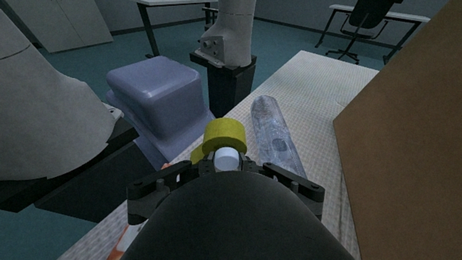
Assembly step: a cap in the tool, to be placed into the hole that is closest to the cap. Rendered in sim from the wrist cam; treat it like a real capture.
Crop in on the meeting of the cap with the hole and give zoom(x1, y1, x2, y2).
zoom(180, 100, 280, 200)
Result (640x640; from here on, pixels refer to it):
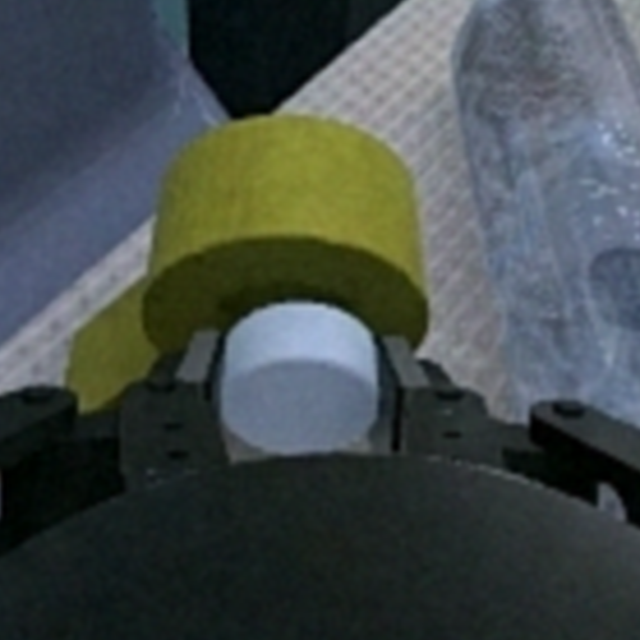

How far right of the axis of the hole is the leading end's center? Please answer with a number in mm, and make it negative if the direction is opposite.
3

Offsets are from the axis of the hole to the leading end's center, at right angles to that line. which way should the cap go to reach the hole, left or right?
left

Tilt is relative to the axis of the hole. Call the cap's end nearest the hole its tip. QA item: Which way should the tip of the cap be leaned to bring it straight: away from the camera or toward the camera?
The tip should be leaned 9° toward the camera.

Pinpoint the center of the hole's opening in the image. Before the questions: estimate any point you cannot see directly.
[286, 326]

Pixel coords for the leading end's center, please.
[299, 351]

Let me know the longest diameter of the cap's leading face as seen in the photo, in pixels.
151 px

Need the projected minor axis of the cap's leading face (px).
100 px

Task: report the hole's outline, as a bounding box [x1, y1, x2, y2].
[209, 281, 361, 366]

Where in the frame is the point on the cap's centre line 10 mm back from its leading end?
[299, 390]

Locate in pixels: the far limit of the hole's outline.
[285, 366]

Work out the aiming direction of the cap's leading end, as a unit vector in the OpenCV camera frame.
[-0.02, -0.63, 0.78]

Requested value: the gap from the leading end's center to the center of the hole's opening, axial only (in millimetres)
7 mm

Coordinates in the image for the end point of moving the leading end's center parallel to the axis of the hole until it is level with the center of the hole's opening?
[300, 322]

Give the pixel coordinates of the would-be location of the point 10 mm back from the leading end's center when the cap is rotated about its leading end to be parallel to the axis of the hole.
[299, 394]
